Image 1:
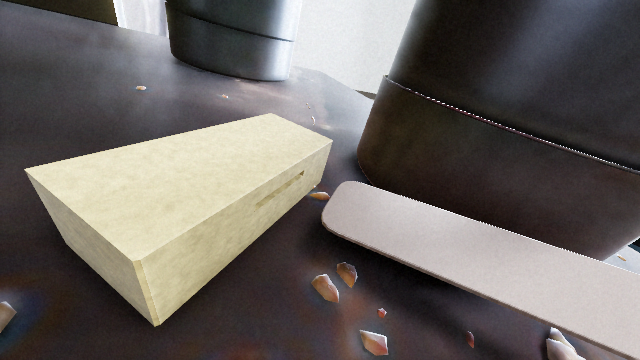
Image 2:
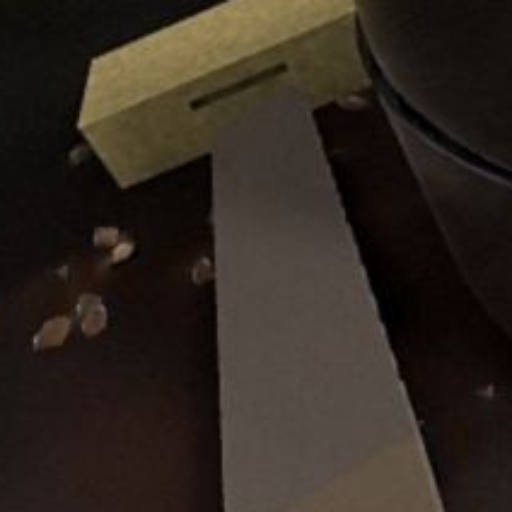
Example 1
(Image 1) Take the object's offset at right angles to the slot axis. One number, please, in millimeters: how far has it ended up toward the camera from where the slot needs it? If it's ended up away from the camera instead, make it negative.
-2.6 mm

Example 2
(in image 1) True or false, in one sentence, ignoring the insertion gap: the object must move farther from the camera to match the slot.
False, it must not move farther from the camera.

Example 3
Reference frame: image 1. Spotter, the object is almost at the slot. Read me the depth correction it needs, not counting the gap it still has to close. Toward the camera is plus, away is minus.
+2.6 mm

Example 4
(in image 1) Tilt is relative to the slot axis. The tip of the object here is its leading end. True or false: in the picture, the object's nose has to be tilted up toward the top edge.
True

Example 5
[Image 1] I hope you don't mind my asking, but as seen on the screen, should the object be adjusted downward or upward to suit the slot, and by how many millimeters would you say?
Downward, 5.0 mm
